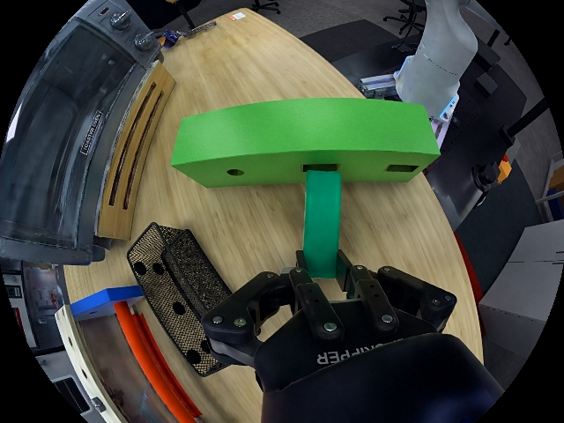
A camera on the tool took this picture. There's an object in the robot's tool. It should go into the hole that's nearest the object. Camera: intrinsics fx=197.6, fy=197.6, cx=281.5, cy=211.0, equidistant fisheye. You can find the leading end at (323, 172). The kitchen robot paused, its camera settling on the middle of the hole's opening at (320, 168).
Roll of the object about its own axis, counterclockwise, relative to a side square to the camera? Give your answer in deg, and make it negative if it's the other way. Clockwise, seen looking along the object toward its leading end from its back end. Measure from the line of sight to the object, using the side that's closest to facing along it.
-9
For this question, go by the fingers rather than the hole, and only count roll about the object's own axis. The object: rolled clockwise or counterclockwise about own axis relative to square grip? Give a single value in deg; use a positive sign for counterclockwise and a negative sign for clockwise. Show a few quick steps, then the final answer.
Across its leading end, its midline runs from (306, 171) to (339, 173)
Square in the fingers, that would run from (306, 171) to (339, 174)
So it's rolled about 2° counterclockwise
Final answer: 2
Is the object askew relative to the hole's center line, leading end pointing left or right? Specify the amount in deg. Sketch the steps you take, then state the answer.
Leading end at (323, 172)
50 mm back along its center line: (321, 230)
If it were straight, that would be at (325, 230)
The difference has a component of 4.6 px left
At about 1.19 px/mm, that's 4.6 / 1.19 = 3.9 mm
Its back end leans asin(3.9 / 50) = 4° that way, so its leading end points right
Final answer: 4° right
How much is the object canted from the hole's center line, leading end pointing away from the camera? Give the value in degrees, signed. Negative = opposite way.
-8
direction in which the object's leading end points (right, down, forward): [0.05, -1.00, 0.04]
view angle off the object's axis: 76°
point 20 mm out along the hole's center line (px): (321, 189)
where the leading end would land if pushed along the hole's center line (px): (323, 168)
